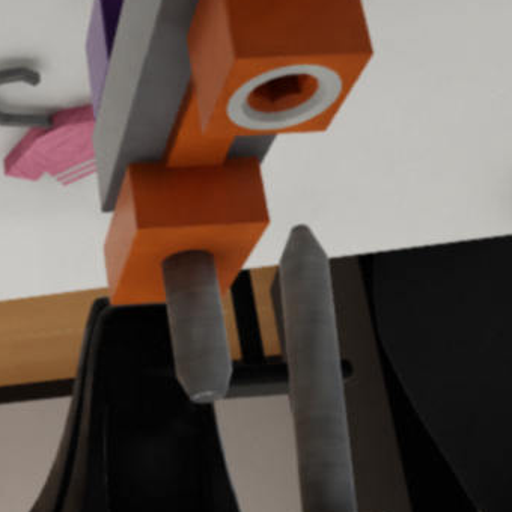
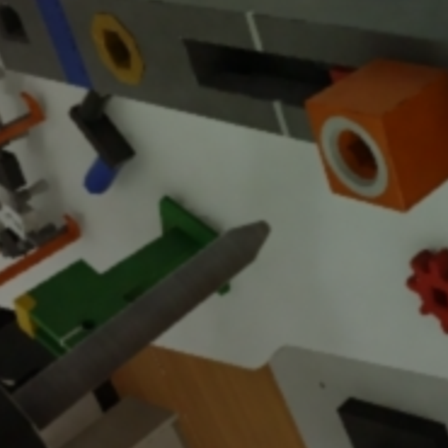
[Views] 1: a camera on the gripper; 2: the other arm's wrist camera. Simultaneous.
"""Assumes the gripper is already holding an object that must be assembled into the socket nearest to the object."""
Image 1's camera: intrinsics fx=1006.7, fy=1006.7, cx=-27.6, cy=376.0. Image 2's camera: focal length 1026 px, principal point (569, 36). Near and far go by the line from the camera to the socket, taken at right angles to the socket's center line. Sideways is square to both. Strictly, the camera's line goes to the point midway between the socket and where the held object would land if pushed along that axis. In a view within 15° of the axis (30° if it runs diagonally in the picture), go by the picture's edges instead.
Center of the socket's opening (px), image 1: (283, 98)
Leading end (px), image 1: (299, 227)
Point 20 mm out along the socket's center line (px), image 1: (309, 231)
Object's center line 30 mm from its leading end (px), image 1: (322, 447)
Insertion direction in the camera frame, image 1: [-0.07, -0.94, 0.32]
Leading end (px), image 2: (267, 225)
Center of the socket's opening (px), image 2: (353, 157)
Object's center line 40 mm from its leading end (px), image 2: (18, 418)
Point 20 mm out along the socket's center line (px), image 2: (257, 222)
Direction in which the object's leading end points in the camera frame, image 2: [0.59, -0.49, 0.64]
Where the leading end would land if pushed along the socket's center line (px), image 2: (357, 162)
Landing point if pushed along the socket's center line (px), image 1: (275, 101)
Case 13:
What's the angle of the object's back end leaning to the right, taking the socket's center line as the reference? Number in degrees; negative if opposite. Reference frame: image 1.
-4
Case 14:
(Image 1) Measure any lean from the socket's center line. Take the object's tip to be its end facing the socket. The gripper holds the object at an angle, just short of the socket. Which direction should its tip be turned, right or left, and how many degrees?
Left, 4 degrees
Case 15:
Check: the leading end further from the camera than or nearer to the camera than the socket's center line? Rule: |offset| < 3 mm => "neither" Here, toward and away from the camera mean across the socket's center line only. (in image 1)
neither
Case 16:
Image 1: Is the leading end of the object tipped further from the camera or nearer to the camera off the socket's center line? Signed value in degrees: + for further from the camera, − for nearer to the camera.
5
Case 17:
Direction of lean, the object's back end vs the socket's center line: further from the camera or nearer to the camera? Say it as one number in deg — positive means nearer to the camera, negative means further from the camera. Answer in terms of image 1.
5
